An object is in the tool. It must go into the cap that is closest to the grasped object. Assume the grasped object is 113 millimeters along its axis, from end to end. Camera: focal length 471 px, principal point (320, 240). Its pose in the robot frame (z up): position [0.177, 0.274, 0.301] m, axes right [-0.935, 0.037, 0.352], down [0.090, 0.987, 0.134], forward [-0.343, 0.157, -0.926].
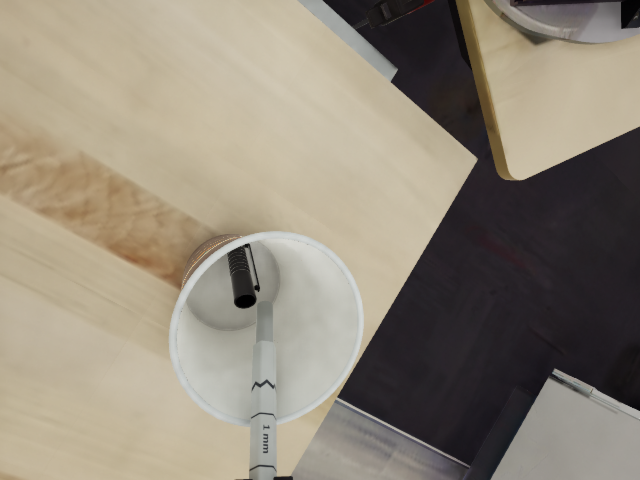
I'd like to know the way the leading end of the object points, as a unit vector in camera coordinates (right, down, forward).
[-0.08, -0.65, 0.76]
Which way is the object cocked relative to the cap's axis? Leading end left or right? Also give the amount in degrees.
right, 10°
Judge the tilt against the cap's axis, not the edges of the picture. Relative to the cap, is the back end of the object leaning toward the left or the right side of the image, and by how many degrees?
Toward the left side, 10 degrees
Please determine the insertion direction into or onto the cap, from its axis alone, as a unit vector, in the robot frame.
[-0.07, -0.53, -0.85]
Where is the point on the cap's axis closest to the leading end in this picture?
(247, 309)
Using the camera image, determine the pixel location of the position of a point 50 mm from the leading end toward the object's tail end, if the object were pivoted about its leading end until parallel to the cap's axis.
(283, 387)
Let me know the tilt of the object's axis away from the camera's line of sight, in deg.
48°
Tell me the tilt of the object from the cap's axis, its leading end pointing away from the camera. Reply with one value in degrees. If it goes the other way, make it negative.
1
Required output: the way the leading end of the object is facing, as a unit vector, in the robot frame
[-0.24, -0.52, -0.82]
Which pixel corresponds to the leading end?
(264, 306)
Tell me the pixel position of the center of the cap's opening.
(245, 301)
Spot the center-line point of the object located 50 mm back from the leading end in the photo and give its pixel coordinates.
(263, 389)
